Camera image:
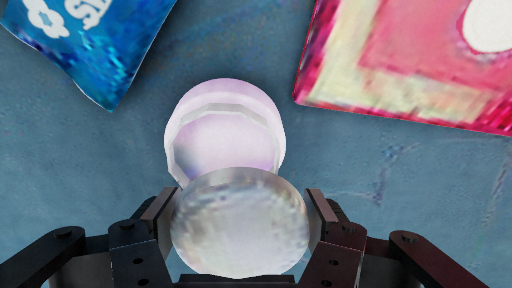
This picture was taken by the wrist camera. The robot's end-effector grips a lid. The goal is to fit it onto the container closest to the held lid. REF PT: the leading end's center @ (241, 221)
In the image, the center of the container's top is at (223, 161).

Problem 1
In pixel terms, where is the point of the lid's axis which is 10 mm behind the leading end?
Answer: (240, 238)
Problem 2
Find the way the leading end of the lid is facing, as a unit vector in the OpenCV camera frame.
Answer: [-0.02, -0.50, 0.87]
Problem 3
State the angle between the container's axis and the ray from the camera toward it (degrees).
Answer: 36.0°
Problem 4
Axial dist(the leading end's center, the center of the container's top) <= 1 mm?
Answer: No
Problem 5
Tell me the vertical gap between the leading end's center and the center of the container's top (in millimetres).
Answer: 20 mm
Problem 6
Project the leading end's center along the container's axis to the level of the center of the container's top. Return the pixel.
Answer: (241, 191)
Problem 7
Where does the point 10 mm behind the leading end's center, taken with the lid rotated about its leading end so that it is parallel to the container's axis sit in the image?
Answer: (240, 239)
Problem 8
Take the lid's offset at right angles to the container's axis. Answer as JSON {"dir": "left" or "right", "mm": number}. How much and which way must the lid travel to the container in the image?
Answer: {"dir": "left", "mm": 10}
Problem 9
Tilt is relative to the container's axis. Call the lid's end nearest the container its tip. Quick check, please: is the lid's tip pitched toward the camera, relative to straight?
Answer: No
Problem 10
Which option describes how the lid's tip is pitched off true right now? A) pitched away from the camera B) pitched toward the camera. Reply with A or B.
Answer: A
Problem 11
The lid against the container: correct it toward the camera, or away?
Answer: toward the camera
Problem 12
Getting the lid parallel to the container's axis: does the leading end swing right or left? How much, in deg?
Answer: Left, 0.5°
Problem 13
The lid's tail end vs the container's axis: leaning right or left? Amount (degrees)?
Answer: Left, 0.5°
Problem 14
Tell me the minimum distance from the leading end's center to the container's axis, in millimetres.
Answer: 21 mm
